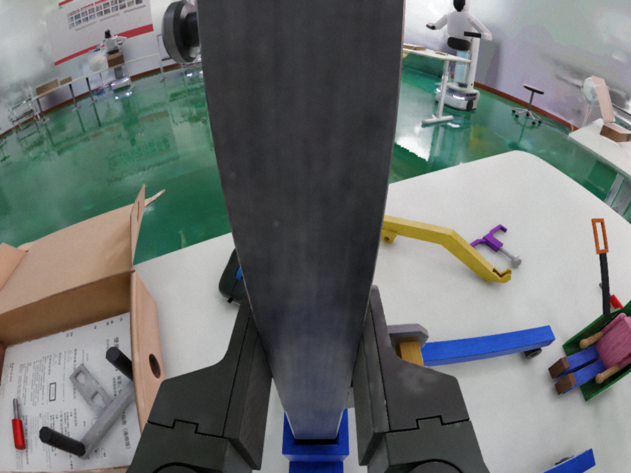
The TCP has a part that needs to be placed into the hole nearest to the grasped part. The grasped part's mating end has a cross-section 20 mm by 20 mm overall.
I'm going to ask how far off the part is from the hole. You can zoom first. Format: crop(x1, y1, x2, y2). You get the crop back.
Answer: crop(260, 350, 380, 470)
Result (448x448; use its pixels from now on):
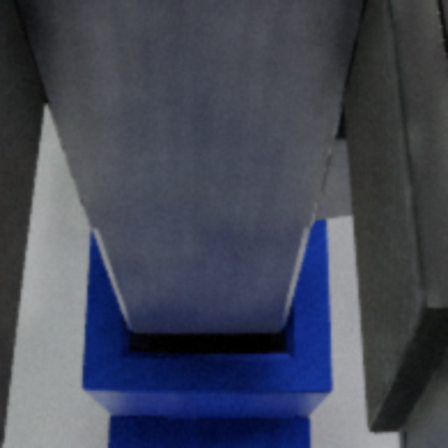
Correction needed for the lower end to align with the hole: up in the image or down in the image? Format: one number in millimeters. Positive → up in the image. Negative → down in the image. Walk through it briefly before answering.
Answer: Lower end at (206, 264), hole at (208, 281)
Gap along the axis ≈ 1.6 mm
Pushed straight in, it lands at (206, 267)
Its miss has a component of 13.7 px up in the image
Scale that way ≈ 6.91 px/mm
Offset = 13.7 / 6.91 = 2.0 mm
So: -2.0
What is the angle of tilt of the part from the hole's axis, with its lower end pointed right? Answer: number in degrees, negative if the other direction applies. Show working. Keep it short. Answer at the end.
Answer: Lower end at (206, 264)
50 mm back along its center line: (200, 132)
If it were straight, that would be at (199, 151)
The difference has a component of 1.1 px right
At about 10.77 px/mm, that's 1.1 / 10.77 = 0.1 mm
Its upper end leans asin(0.1 / 50) = 0° that way
So: 0
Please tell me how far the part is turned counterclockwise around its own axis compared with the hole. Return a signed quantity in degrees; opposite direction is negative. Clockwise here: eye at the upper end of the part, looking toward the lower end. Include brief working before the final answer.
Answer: Across its lower end, its midline runs from (130, 264) to (282, 263)
Matched to the hole, that would run from (130, 263) to (282, 264)
So it's rolled about 1° counterclockwise
So: 1
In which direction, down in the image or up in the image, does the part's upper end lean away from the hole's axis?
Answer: Up
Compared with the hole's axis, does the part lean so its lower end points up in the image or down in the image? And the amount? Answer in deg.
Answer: 2° down
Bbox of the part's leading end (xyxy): [128, 195, 284, 334]
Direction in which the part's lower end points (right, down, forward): [0.01, 0.77, 0.64]
